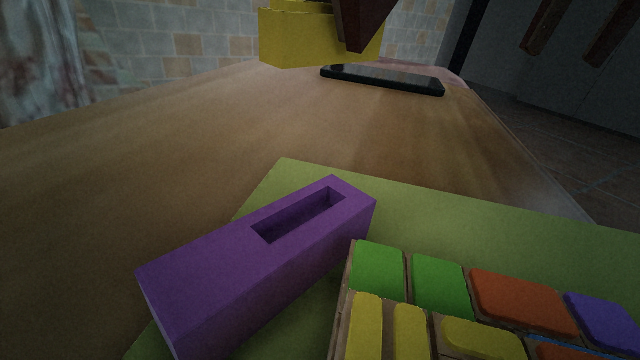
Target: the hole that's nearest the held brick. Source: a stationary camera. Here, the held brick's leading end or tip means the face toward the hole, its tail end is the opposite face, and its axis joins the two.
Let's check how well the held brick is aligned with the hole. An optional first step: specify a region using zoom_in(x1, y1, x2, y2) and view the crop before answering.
zoom_in(110, 0, 460, 350)
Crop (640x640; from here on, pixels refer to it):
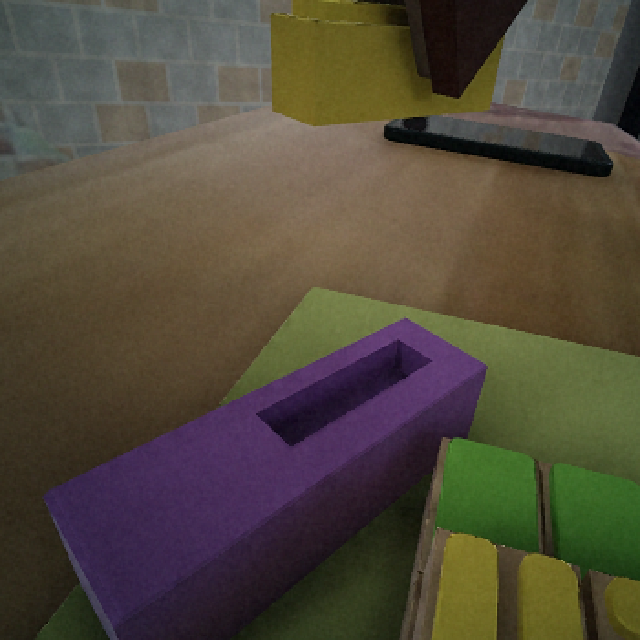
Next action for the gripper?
Twist the held brick 2.6 degrees counterclockwise, as seen from its tail end. Shift the held brick 1.8 mm left and 5.0 mm closer to the camera. Then guide it straight in.
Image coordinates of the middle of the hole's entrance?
[352, 384]
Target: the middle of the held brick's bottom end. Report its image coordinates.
[394, 110]
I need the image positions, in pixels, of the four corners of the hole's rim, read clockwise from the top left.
[255, 413], [398, 339], [432, 360], [290, 447]
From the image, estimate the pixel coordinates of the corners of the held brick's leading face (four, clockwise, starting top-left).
[272, 111], [449, 99], [489, 110], [313, 126]
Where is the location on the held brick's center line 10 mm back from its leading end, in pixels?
[403, 20]
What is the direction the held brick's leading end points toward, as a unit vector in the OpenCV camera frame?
[-0.10, 0.82, 0.56]
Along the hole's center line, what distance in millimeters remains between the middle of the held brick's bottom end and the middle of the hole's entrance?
42.9 mm
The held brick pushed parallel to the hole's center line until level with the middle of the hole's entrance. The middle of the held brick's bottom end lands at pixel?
[365, 367]
